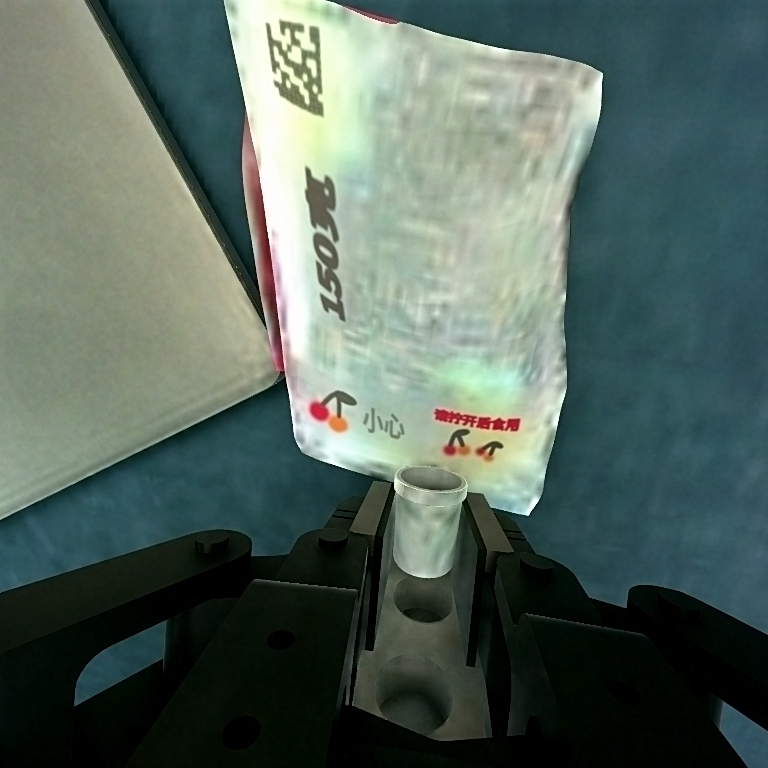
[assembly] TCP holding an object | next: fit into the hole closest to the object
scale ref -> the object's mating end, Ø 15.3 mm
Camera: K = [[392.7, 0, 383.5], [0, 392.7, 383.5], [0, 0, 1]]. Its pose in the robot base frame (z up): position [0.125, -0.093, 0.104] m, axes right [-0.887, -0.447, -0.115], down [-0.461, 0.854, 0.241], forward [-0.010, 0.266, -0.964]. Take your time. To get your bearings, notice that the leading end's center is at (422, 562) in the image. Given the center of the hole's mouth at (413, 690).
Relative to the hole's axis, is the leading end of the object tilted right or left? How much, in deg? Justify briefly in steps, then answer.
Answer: Leading end at (422, 562)
20 mm back along its center line: (430, 485)
If it were straight, that would be at (428, 489)
The difference has a component of 1.2 px right
At about 4.29 px/mm, that's 1.2 / 4.29 = 0.3 mm
Its back end leans asin(0.3 / 20) = 1° that way, so its leading end points left
Answer: 1° left

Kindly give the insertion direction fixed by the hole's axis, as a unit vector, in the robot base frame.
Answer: [-0.41, 0.91, 0.00]

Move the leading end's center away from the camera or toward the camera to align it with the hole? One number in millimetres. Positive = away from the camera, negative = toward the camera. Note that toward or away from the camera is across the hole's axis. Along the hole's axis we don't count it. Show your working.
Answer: Leading end at (422, 562), hole at (413, 690)
Gap along the axis ≈ 28.7 mm
Pushed straight in, it lands at (414, 656)
Its miss has a component of 33.5 px away from the camera
Scale that way ≈ 3.75 px/mm
Offset = 33.5 / 3.75 = 8.9 mm
Answer: -8.9

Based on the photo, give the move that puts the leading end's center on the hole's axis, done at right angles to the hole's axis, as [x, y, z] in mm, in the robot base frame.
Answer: [-0.2, -0.1, 9.0]

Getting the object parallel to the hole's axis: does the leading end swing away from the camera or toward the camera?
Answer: away

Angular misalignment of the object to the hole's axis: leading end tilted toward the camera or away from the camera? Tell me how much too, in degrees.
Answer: 7° toward

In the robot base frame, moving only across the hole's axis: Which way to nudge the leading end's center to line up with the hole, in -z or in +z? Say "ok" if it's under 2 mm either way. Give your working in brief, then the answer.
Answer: Move right ≈ 0.5 mm, along [-0.91, -0.41, 0.04]
Move away from the camera ≈ -8.9 mm, along [-0.04, -0.02, -1.00]
z: 0.5 × 0.04 + -8.9 × -1.0 = 8.9 mm
Answer: +z

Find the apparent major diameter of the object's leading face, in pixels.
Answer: 60

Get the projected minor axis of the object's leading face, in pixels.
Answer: 34

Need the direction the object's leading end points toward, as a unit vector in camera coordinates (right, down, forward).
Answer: [-0.08, 0.99, 0.13]

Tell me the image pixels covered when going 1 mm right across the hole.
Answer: 4.2
